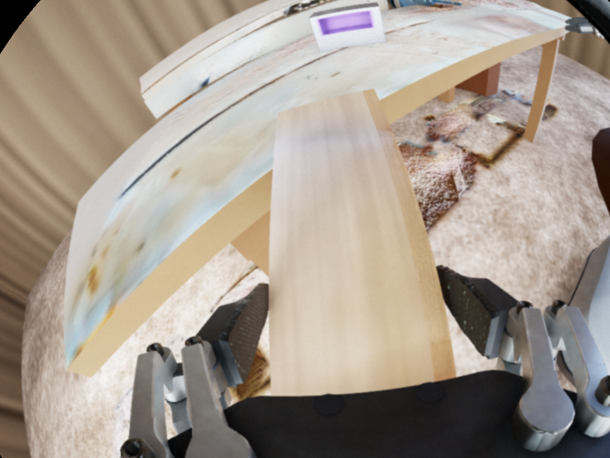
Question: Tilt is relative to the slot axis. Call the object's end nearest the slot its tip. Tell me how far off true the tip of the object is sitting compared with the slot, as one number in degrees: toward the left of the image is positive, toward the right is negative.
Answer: 10°

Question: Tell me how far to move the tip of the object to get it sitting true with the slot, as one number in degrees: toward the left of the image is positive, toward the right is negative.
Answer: -10°

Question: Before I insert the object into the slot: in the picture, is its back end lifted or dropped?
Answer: Dropped

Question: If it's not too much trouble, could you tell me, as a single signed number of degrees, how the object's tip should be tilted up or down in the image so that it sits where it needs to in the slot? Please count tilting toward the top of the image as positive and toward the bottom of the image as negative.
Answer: -2°

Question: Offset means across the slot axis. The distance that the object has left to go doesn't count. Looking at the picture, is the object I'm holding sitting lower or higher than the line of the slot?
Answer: lower

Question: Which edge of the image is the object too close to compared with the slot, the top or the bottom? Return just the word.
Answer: bottom
